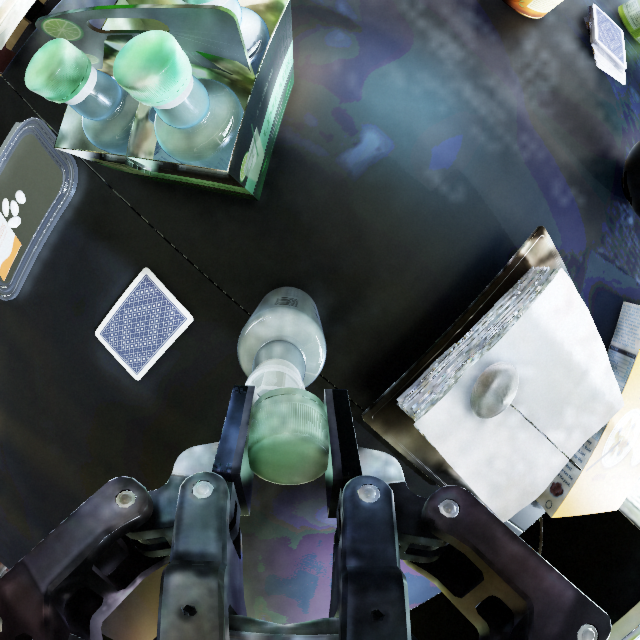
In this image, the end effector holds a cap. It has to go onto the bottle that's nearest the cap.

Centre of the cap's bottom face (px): [289, 415]
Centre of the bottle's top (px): [272, 411]
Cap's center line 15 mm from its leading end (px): [288, 449]
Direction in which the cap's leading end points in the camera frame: [-0.06, -0.45, 0.89]
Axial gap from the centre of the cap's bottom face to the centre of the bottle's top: 5.6 mm
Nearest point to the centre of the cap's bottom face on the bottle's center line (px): [270, 418]
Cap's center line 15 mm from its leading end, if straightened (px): [287, 440]
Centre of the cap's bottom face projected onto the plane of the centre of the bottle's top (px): [289, 408]
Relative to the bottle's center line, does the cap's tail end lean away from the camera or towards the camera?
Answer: Away
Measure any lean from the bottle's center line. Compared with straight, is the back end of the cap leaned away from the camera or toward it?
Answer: Away from the camera
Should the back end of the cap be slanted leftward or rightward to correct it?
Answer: It should be slanted leftward.
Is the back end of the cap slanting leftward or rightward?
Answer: It slants rightward.
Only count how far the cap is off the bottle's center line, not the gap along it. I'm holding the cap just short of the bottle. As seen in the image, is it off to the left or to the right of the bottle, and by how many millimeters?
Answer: To the right, 6.0 mm
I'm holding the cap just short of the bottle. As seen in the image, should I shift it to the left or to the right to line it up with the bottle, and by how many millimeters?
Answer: To the left, 6.0 mm
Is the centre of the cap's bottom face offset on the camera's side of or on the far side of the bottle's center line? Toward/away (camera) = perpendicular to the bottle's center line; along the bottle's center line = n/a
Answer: Camera's side
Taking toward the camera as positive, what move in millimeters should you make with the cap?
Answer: -2.0 mm
